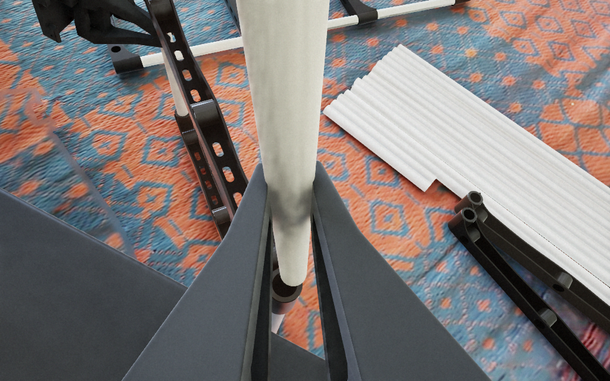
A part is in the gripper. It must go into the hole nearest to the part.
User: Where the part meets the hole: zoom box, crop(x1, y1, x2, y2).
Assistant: crop(230, 230, 330, 330)
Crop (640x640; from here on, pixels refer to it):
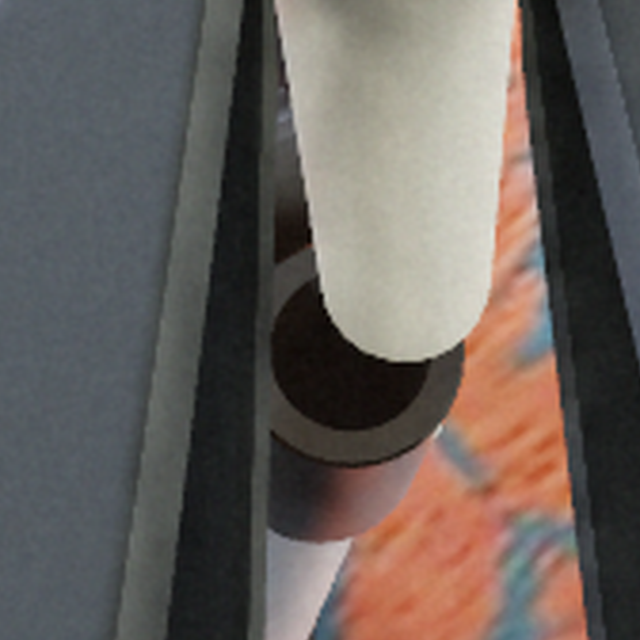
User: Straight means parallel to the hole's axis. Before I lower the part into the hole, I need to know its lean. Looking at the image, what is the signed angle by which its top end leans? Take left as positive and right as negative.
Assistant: 5.2°
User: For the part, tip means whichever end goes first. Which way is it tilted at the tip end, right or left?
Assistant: right
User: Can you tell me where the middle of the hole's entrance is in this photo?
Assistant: (350, 349)
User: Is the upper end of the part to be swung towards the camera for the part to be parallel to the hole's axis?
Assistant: no
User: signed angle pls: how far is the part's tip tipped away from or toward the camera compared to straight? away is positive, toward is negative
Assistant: +3.5°
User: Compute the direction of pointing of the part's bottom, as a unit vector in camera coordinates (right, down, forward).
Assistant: [-0.02, 0.45, 0.89]
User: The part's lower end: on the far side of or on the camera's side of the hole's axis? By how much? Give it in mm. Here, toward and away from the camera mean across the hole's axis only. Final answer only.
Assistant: 3 mm to the far side
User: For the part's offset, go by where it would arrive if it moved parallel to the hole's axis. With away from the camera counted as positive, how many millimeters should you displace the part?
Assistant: -3 mm
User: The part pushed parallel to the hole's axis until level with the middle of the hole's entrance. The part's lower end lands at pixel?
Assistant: (388, 328)
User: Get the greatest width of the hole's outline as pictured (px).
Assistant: 162
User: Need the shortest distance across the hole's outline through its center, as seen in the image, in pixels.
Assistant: 158
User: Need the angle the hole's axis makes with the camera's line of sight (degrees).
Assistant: 15.1
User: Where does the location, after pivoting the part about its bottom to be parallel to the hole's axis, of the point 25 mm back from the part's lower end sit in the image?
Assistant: (440, 174)
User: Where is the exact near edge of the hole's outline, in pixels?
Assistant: (325, 428)
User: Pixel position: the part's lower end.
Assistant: (406, 276)
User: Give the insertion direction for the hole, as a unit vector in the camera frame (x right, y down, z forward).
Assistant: [-0.12, 0.47, 0.87]
